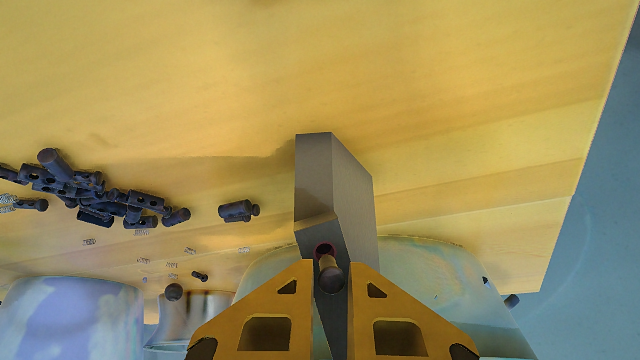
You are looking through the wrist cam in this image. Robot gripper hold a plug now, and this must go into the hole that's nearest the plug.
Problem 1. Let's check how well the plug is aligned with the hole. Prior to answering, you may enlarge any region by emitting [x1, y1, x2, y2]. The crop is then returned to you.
[280, 200, 380, 300]
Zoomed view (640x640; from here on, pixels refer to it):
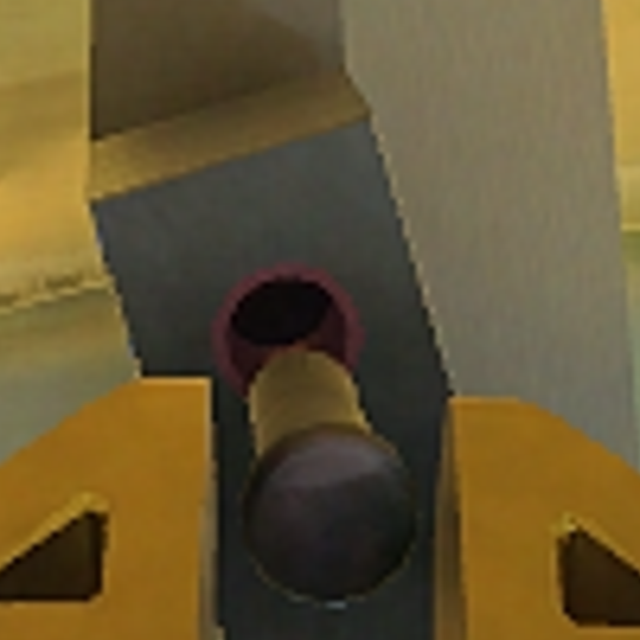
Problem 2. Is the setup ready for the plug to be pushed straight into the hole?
Yes. It's lined up and straight, so guide it straight in.
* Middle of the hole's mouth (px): (287, 337)
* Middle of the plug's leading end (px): (301, 400)
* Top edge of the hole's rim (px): (287, 277)
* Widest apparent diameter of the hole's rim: 123 px
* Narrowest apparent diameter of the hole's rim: 118 px
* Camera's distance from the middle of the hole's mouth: 13.5 cm
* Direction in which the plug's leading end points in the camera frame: [-0.06, -0.09, 0.99]
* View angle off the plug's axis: 17 degrees
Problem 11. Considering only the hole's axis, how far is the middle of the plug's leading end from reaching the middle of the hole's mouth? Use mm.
Unclear when looking along the axis: probably 2 to 17 mm. A look from the side would settle it.
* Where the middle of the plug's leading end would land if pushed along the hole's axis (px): (284, 334)
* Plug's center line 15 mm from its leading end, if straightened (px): (327, 499)
